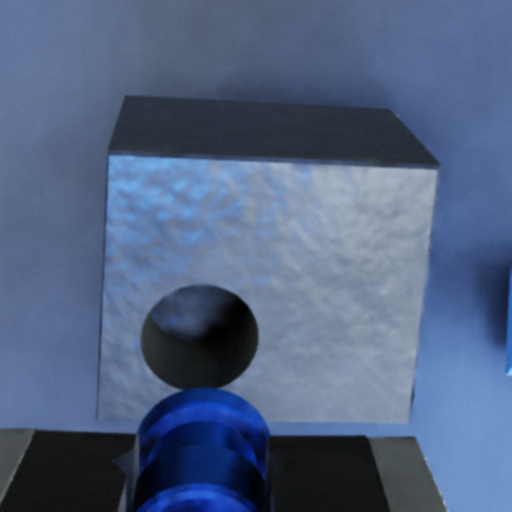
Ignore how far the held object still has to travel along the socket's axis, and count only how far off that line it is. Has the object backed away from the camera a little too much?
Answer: No
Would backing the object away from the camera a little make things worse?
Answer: No
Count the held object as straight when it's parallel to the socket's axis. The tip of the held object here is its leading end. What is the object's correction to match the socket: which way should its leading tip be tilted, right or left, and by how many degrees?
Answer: Left, 3 degrees
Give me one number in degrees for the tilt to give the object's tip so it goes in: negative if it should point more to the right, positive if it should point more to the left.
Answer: +3°
